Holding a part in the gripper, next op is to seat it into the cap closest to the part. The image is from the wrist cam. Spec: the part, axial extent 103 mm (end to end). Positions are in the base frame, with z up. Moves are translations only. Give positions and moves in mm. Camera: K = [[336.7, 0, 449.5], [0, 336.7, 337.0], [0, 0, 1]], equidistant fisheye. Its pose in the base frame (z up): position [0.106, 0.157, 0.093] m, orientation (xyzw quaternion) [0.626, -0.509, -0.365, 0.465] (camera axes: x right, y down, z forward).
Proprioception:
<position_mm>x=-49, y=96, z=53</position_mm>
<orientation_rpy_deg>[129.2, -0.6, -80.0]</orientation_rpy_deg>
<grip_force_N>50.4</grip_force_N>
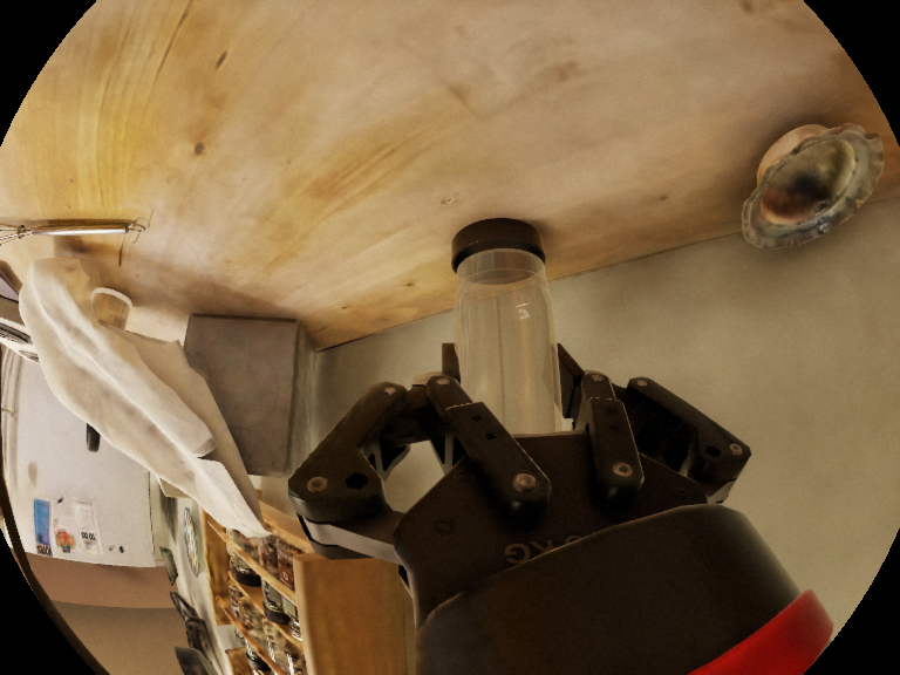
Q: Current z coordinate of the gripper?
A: 53

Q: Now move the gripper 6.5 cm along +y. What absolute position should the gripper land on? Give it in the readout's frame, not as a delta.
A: x=-49, y=161, z=53
